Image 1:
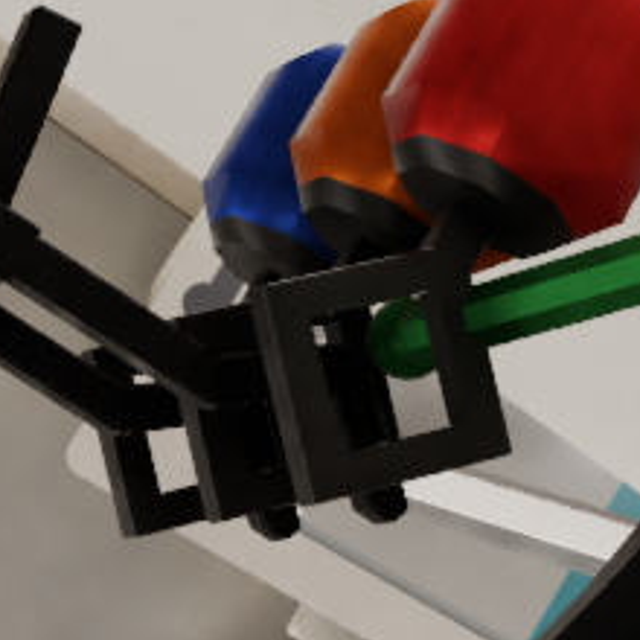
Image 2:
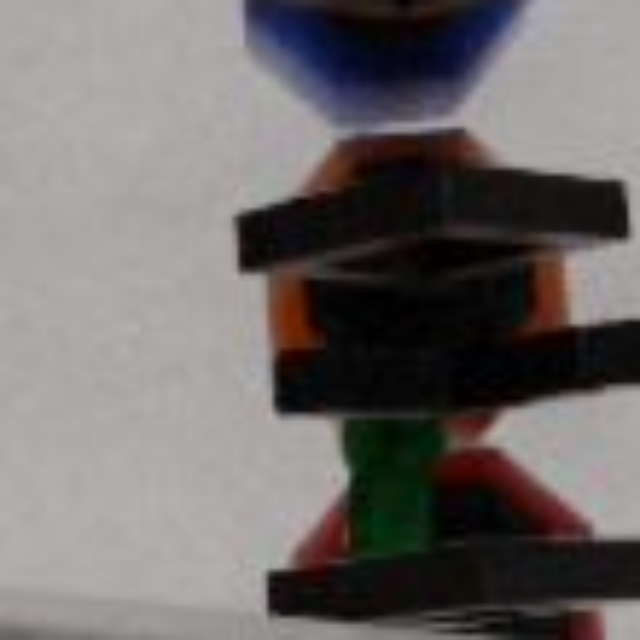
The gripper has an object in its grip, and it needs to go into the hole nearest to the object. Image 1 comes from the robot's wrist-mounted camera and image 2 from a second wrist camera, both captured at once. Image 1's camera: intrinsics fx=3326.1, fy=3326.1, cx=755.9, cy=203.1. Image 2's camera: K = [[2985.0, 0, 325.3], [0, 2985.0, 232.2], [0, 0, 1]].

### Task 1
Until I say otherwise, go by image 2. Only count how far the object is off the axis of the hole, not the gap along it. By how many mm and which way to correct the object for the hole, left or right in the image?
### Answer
2.4 mm right

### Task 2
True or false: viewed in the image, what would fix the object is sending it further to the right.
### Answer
True

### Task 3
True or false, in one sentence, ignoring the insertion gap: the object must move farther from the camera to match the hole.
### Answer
False, it must not move farther from the camera.

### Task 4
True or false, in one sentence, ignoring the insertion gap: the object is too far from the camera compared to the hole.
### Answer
True, it is too far from the camera.

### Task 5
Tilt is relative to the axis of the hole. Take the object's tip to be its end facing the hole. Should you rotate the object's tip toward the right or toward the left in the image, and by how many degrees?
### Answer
Toward the left, 9.4°

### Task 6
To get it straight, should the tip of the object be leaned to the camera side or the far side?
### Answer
Lean it 9.6° to the far side.

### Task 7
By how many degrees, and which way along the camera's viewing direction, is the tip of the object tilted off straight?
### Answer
9.6° toward the camera

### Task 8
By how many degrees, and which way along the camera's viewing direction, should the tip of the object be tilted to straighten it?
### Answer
9.6° away from the camera
